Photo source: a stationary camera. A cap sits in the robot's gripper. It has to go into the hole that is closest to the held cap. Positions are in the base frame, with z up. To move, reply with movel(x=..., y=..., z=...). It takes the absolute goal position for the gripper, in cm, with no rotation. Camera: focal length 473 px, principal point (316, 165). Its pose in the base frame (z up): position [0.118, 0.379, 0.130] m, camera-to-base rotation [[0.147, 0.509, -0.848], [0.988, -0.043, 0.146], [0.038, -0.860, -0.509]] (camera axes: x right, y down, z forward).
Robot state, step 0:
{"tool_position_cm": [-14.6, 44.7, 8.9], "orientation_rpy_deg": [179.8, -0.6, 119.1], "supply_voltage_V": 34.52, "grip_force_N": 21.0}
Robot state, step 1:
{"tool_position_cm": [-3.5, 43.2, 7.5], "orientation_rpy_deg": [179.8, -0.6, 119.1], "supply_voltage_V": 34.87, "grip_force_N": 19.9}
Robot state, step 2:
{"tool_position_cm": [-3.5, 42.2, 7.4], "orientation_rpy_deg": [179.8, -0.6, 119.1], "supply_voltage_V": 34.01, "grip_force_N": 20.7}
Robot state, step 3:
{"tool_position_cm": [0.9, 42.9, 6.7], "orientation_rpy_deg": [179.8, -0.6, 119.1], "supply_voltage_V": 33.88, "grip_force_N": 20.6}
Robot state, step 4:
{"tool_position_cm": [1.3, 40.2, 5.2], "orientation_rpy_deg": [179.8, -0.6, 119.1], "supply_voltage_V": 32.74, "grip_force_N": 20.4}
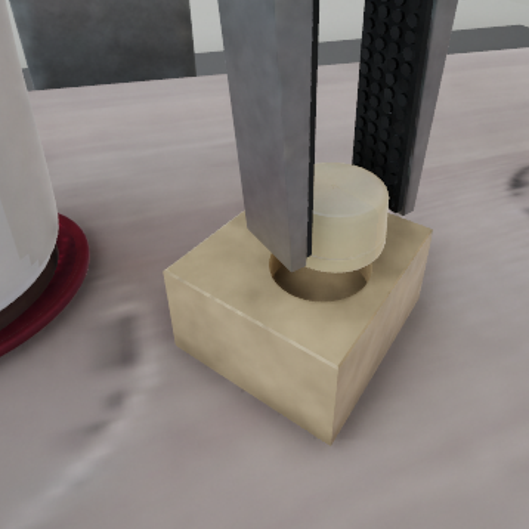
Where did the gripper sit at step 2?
[-3.5, 42.2, 7.4]
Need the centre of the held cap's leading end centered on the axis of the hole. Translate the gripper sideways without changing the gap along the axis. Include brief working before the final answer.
Now at [1.3, 40.2, 5.2]
Move by [-0.1, -0.3, 0.0]
x: 1.3 - 0.1 = 1.2
y: 40.2 - 0.3 = 39.9
z: 5.2 + 0.0 = 5.2
So: movel(x=1.2, y=39.9, z=5.2)
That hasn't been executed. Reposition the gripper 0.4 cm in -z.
movel(x=1.3, y=40.2, z=4.8)
